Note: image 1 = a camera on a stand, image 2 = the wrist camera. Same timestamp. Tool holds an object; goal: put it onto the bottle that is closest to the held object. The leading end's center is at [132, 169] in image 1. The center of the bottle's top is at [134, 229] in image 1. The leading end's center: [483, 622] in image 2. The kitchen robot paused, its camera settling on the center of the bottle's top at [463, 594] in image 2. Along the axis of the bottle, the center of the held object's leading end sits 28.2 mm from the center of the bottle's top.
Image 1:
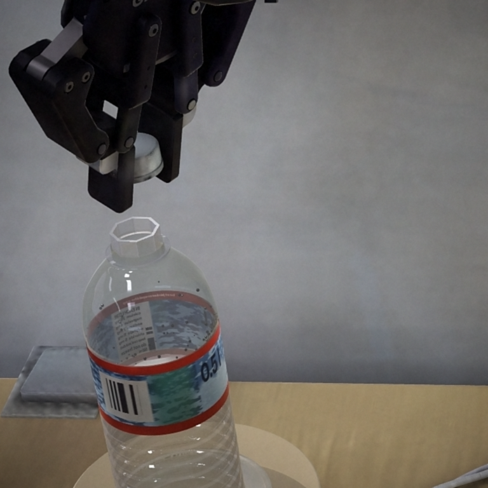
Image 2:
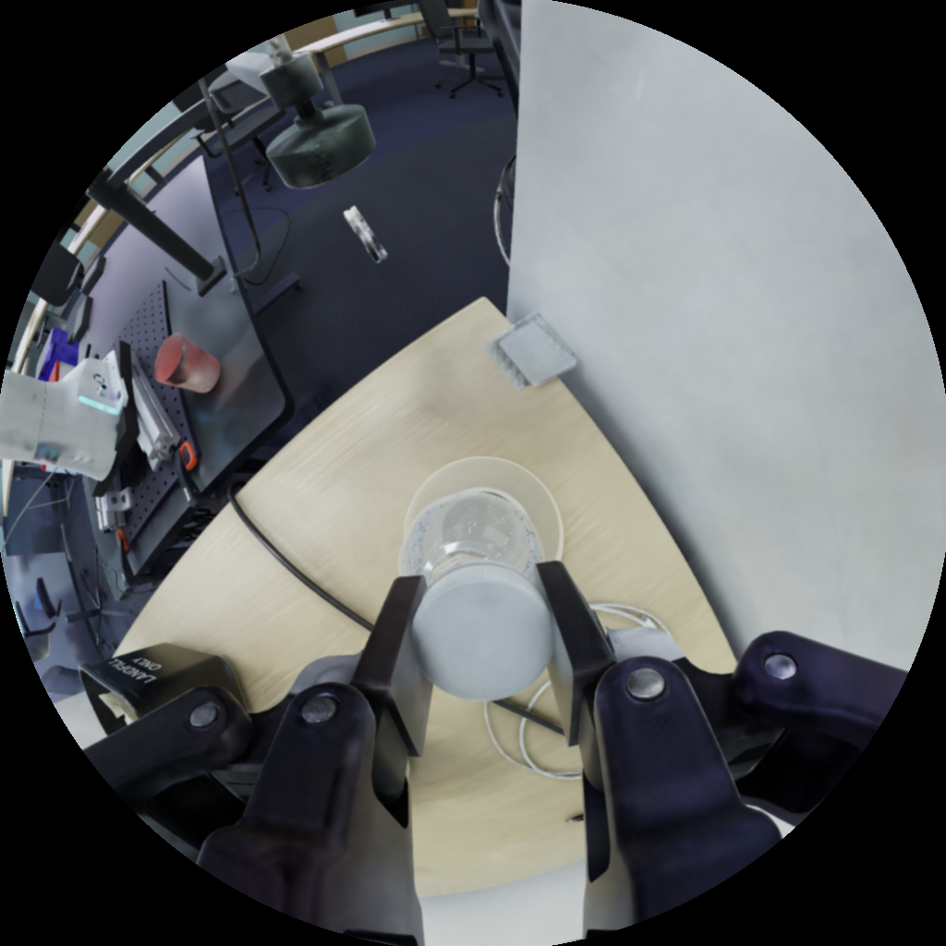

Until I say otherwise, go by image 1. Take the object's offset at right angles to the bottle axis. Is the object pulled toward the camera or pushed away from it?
pushed
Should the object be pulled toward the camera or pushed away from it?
pulled
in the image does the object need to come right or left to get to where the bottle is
left
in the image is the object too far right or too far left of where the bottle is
too far right
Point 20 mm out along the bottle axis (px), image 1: [127, 191]
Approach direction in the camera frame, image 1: [0.12, 0.85, 0.52]
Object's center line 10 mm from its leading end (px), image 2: [482, 640]
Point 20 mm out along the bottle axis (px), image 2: [458, 617]
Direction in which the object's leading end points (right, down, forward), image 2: [0.04, 0.08, 1.00]
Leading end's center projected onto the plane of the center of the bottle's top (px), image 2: [484, 588]
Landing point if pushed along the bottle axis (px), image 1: [141, 222]
